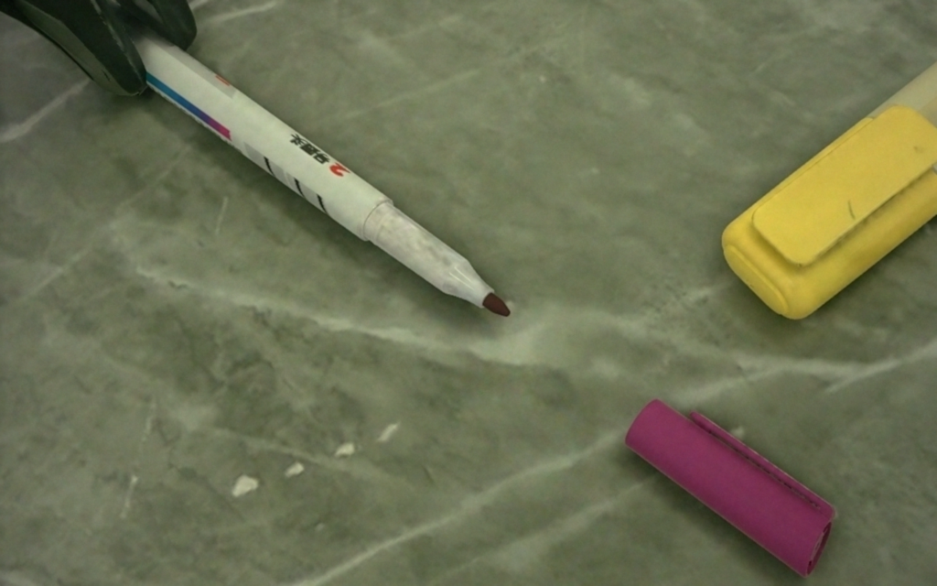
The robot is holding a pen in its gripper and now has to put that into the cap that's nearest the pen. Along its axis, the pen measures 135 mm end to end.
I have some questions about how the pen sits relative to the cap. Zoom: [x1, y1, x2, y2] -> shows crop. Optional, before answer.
[370, 130, 750, 510]
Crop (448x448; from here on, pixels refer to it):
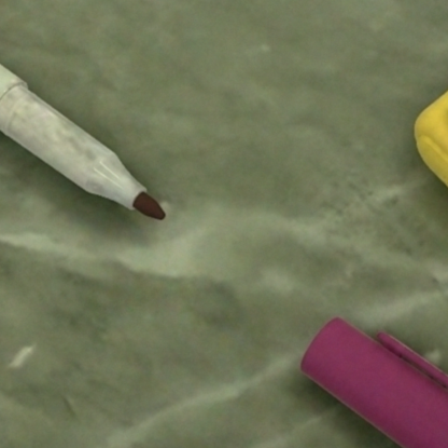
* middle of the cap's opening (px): x=320, y=343
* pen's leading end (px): x=164, y=217
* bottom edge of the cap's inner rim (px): x=303, y=367
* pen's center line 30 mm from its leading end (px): x=30, y=121
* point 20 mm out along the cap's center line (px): x=223, y=274
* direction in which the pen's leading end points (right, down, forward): [0.76, 0.54, -0.37]
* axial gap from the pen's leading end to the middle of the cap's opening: 33.7 mm
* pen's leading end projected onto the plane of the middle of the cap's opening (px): x=325, y=332
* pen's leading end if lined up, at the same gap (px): x=160, y=229
